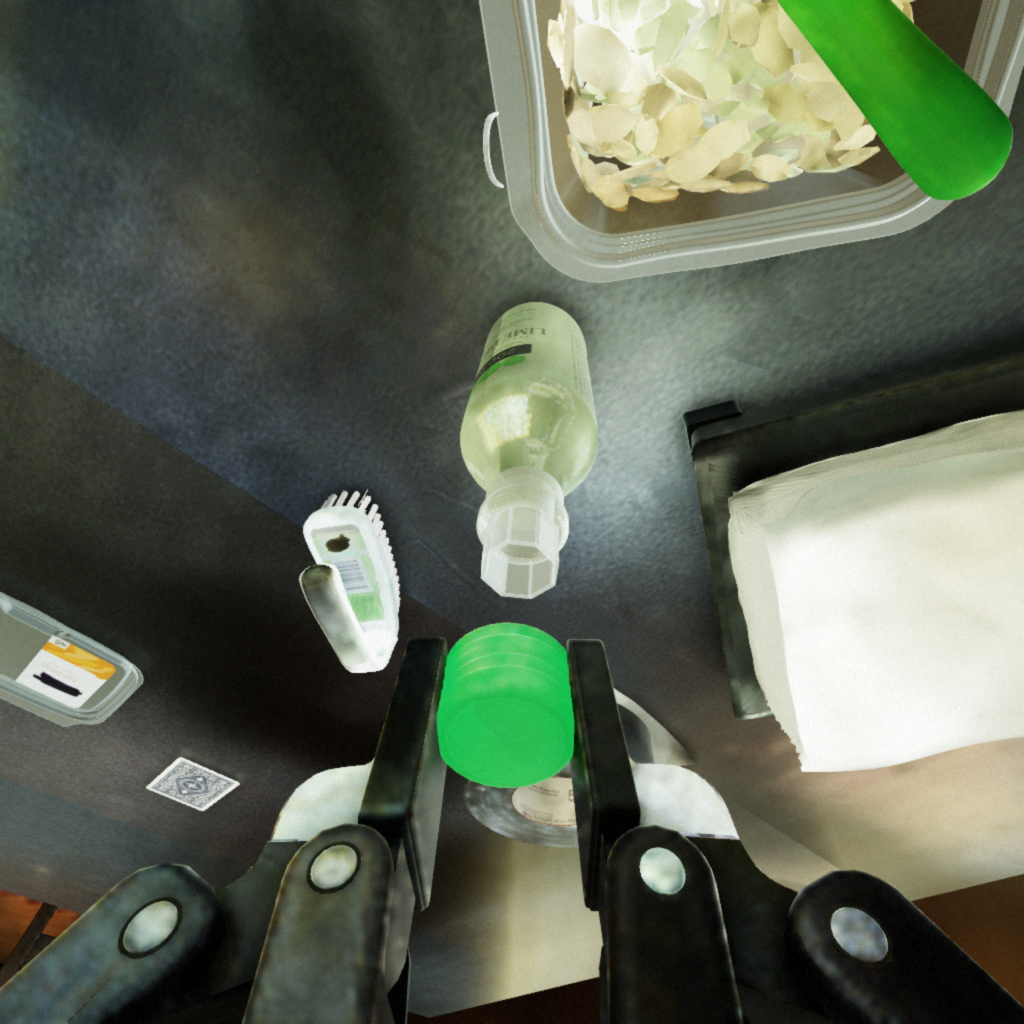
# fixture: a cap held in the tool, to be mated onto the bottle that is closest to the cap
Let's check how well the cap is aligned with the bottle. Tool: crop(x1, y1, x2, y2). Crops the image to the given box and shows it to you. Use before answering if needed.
crop(320, 440, 710, 830)
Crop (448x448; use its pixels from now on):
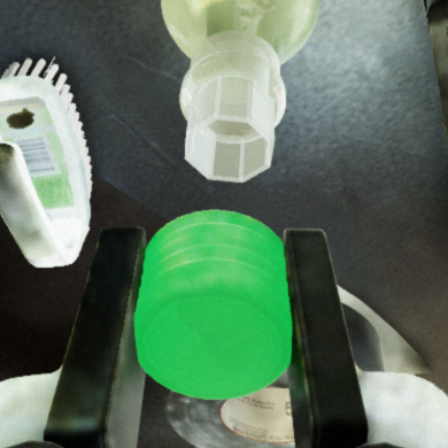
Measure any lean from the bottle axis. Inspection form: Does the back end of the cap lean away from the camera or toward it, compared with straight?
The back end leans 10° toward the camera.
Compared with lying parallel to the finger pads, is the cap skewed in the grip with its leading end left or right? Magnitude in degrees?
right, 1°
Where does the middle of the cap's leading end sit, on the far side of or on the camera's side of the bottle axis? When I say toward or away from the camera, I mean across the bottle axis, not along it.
camera's side
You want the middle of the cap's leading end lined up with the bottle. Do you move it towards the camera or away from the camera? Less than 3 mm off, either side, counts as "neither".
neither
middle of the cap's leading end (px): (217, 262)
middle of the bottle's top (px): (228, 149)
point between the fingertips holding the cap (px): (214, 270)
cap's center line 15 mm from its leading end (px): (213, 332)
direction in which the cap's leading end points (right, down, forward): [0.03, -0.44, 0.90]
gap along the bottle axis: 31 mm
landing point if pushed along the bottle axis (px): (226, 143)
